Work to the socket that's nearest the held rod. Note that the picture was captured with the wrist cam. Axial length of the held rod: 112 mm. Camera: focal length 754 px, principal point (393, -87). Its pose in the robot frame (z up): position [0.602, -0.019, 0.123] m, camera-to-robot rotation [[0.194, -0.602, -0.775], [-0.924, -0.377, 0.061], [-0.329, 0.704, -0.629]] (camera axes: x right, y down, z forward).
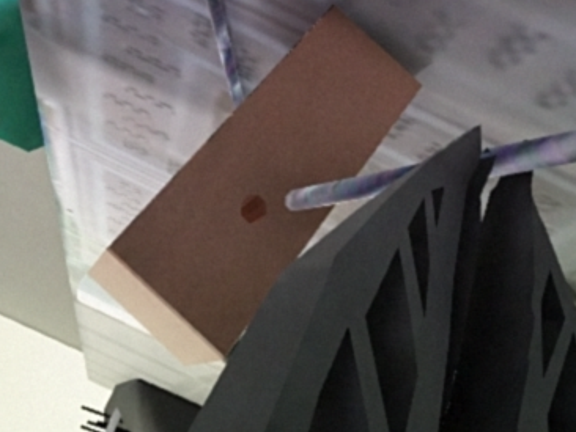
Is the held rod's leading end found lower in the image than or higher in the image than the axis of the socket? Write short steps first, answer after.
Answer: Leading end at (293, 200), socket at (253, 208)
Gap along the axis ≈ 21.5 mm
Pushed straight in, it lands at (268, 217)
Its miss has a component of 7.0 px down in the image
Scale that way ≈ 4.06 px/mm
Offset = 7.0 / 4.06 = 1.7 mm
=> lower
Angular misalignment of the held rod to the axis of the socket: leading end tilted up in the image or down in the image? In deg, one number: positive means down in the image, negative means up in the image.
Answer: -5
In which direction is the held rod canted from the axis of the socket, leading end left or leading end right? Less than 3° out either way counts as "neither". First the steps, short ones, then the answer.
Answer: Leading end at (293, 200)
50 mm back along its center line: (418, 176)
If it were straight, that would be at (376, 147)
The difference has a component of 44.5 px right
At about 4.84 px/mm, that's 44.5 / 4.84 = 9.2 mm
Its back end leans asin(9.2 / 50) = 11° that way, so its leading end points left
=> left
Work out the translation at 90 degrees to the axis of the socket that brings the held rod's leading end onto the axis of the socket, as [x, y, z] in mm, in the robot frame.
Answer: [1.1, 4.3, -0.1]
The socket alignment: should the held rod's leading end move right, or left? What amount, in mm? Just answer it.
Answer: left, 4.1 mm
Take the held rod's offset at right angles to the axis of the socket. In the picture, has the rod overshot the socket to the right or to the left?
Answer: It has overshot to the right.
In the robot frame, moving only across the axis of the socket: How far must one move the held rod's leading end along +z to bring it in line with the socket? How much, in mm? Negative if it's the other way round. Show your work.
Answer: Move right ≈ -4.1 mm, along [-0.23, -0.90, -0.36]
Move down in the image ≈ -1.7 mm, along [-0.09, -0.35, 0.93]
z: -4.1 × -0.36 + -1.7 × 0.93 = -0.1 mm
=> -0.1
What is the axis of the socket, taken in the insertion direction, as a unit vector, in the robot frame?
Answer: [-0.97, 0.24, 0.00]
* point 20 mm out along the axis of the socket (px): (276, 192)
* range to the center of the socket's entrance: 21.4 cm
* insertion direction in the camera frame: [-0.41, 0.49, 0.77]
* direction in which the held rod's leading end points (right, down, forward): [-0.57, 0.37, 0.73]
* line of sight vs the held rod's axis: 28°
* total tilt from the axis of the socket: 12°
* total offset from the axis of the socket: 4.4 mm
